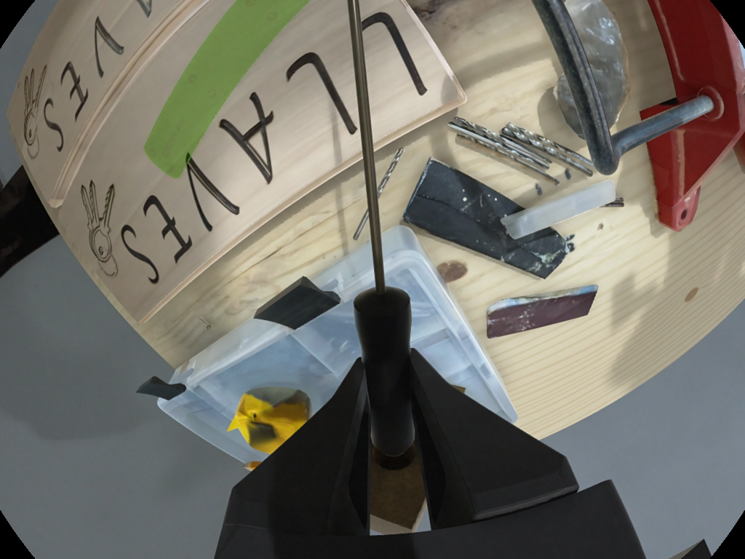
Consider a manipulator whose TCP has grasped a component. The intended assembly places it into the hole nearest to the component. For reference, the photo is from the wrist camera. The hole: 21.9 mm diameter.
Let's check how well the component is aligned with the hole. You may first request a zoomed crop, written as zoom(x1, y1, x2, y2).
zoom(300, 330, 460, 490)
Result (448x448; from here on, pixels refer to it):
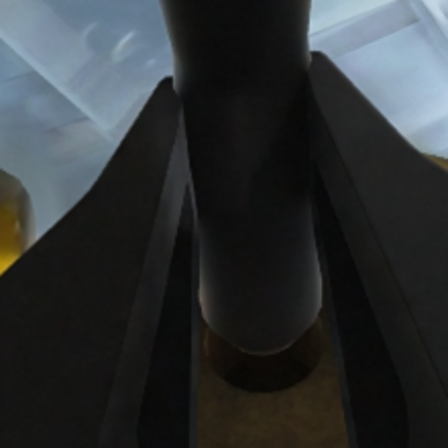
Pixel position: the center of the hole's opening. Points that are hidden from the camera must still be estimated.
[264, 339]
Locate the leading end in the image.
[263, 322]
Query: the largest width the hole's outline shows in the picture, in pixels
121
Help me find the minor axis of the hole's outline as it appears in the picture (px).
102
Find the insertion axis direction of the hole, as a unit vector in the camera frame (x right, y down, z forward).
[0.09, 0.85, 0.52]
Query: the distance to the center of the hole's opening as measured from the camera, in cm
16.2 cm
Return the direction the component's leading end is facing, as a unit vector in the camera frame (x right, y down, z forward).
[0.09, 0.88, 0.47]
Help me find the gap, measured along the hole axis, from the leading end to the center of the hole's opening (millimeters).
4
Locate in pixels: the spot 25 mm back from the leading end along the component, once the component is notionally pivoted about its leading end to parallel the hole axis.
[257, 253]
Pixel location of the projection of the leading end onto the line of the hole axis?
[263, 330]
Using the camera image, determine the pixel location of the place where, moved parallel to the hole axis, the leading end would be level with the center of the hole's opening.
[263, 332]
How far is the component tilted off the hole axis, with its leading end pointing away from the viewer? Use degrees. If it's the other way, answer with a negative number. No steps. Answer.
-3.3
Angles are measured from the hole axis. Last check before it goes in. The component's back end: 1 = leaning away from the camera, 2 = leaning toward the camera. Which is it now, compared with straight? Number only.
1
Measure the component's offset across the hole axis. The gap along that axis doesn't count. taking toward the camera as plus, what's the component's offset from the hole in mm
-2 mm
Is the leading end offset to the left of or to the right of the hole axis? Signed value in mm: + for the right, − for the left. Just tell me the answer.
0
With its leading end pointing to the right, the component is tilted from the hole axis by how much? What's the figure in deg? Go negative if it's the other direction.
+0.2
